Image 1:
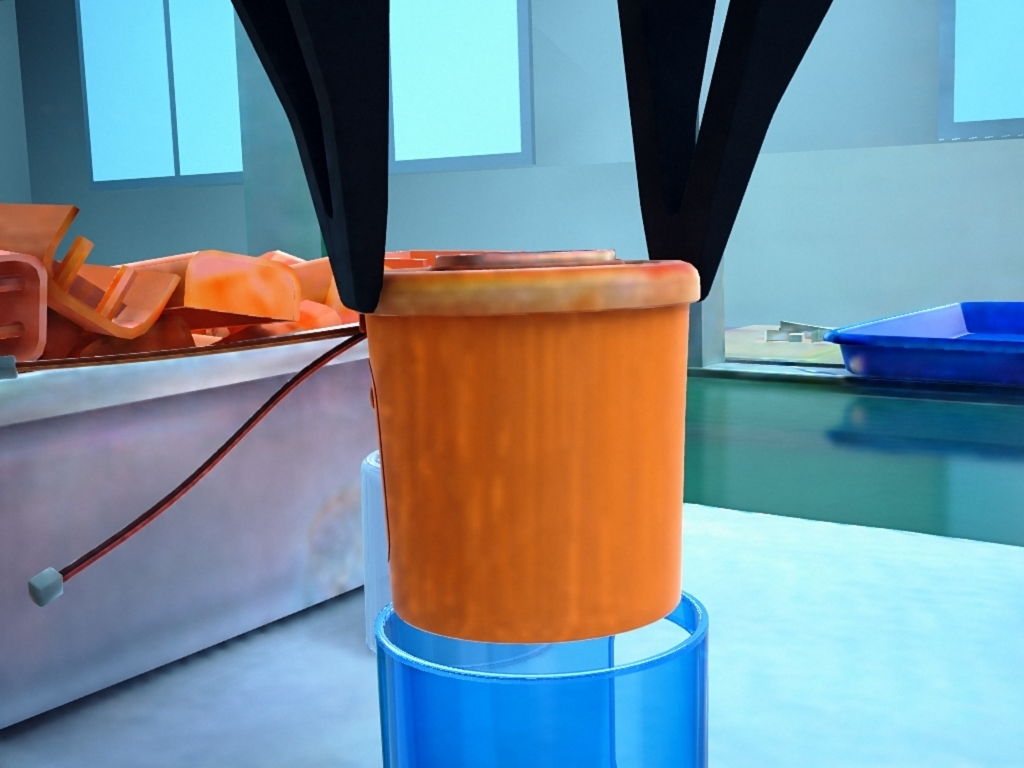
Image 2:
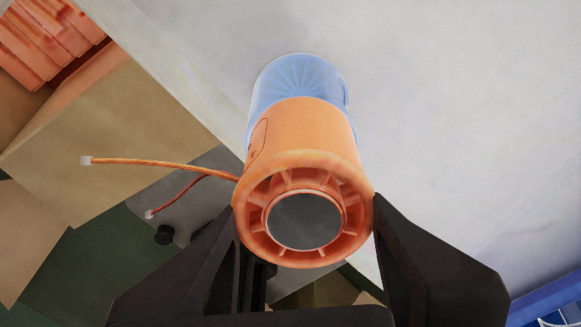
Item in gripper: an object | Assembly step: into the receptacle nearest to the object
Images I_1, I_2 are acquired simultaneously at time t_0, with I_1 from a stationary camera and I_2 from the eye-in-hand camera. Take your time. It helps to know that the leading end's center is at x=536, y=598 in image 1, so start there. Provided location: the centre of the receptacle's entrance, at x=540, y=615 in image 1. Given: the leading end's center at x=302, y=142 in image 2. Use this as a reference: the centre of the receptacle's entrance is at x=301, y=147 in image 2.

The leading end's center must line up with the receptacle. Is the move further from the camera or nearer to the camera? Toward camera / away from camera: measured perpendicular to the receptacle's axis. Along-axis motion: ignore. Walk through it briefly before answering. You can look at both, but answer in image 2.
Image 2: leading end at x=302, y=142, receptacle at x=301, y=147
Image 1: leading end at x=536, y=598, receptacle at x=540, y=615
Let g be the gap along the axis, d the offset away from image 2's camera, and s the offset to the right in image 2
s ≈ 0.5 mm
In image 2 it looks -2.6 mm out along the axis: 0.56 g + 0.83 d = -2.6
In image 1 it looks 2.9 mm out along the axis: 0.95 g - 0.31 d + 0.09 s = 2.9
Solving: g = 1.6 mm, d = -4.2 mm
Answer: further

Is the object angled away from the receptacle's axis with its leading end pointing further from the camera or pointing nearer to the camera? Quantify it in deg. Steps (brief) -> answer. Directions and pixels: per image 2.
If it were straight, the object would be seen about 33° from end-on
It's seen about 32° from end-on
Its rear end leans 33 - 32 = 1° nearer to the camera, so its leading end points further from the camera
Answer: 1 degree further
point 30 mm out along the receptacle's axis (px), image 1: x=535, y=440
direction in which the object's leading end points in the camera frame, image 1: [0.03, 0.99, 0.11]
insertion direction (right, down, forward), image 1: [0.03, 0.99, 0.14]
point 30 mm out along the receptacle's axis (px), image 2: x=301, y=185
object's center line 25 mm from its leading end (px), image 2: x=302, y=172
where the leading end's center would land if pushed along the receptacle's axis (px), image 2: x=302, y=140
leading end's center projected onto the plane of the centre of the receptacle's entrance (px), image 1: x=536, y=607
